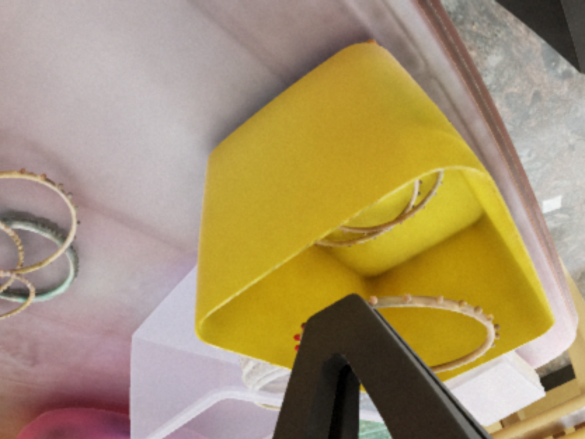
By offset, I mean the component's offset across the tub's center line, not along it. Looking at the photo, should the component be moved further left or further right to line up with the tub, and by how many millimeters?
Further right, 7.7 mm

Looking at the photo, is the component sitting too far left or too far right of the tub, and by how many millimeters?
Too far left, 7.7 mm

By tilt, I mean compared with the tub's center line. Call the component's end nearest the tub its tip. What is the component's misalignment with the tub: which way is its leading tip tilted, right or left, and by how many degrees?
Right, 13.6 degrees

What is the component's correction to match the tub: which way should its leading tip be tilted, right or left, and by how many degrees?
Left, 13.6 degrees

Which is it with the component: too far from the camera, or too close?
Too close to the camera, 16.1 mm.

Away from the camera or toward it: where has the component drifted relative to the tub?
Toward it
